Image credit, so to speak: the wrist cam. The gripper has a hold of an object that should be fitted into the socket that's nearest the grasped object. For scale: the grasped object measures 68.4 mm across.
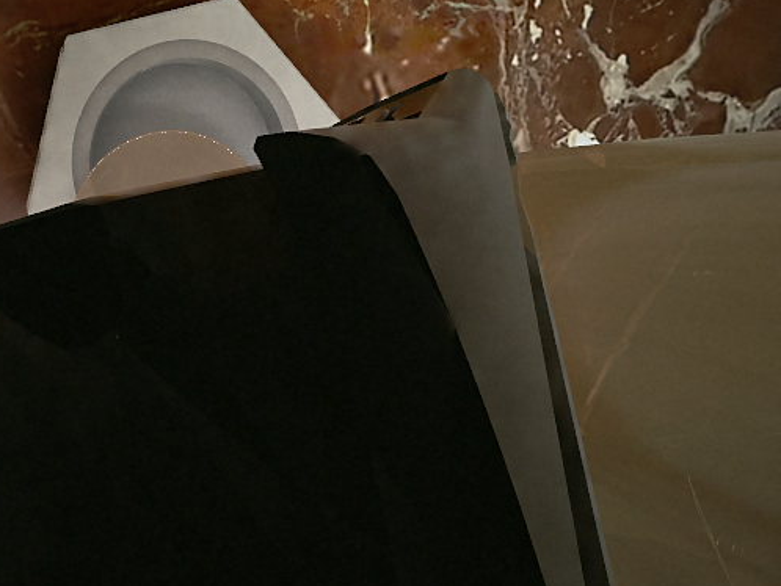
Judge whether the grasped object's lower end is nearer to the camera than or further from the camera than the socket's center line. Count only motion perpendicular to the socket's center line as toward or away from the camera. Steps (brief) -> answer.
Leading end at [172, 234], socket at [192, 164]
Gap along the axis ≈ 5.5 mm
Pushed straight in, it lands at [168, 232]
Its miss has a component of 3.7 px nearer to the camera
Scale that way ≈ 2.84 px/mm
Offset = 3.7 / 2.84 = 1.3 mm
So: Nearer
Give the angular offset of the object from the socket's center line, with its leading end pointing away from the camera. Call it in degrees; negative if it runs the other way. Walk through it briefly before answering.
Leading end at [172, 234]
50 mm back along its center line: [216, 258]
If it were straight, that would be at [220, 260]
The difference has a component of 4.5 px nearer to the camera
At about 3.69 px/mm, that's 4.5 / 3.69 = 1.2 mm
Its tail end leans asin(1.2 / 50) = 1° that way, so its leading end points further from the camera
So: 1
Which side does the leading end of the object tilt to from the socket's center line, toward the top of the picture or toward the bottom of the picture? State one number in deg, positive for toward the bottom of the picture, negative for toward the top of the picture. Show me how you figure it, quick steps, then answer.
Leading end at [172, 234]
50 mm back along its center line: [216, 258]
If it were straight, that would be at [220, 260]
The difference has a component of 0.9 px toward the top of the picture
At about 3.91 px/mm, that's 0.9 / 3.91 = 0.2 mm
Its tail end leans asin(0.2 / 50) = 0° that way
So: 0
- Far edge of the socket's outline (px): [282, 192]
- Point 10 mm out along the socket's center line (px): [201, 165]
